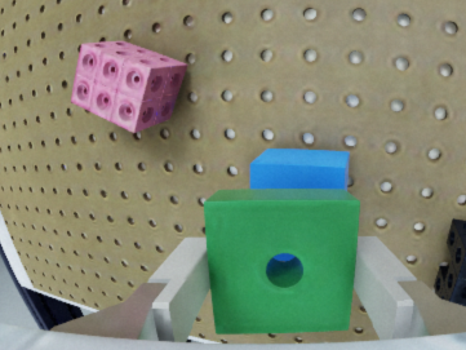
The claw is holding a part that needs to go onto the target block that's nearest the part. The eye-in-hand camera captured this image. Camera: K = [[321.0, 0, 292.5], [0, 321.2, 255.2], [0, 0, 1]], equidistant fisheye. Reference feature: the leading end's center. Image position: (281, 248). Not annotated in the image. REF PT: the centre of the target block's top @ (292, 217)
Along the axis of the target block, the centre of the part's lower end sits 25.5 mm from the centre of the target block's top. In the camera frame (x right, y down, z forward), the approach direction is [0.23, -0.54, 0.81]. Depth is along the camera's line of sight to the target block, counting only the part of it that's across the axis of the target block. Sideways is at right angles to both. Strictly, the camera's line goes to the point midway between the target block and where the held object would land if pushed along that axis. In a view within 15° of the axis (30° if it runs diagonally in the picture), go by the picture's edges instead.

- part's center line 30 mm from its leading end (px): (282, 272)
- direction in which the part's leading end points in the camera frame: [-0.04, -0.34, 0.94]
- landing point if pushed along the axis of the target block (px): (293, 225)
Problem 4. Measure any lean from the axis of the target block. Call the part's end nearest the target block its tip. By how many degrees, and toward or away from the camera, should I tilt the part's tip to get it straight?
19 degrees, toward the camera.
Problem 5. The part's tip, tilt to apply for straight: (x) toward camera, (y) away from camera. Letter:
x
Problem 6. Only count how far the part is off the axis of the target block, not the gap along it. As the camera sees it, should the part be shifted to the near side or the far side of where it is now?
the near side
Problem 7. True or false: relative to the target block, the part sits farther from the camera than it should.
True
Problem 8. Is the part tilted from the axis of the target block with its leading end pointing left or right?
left
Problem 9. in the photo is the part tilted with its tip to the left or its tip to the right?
left
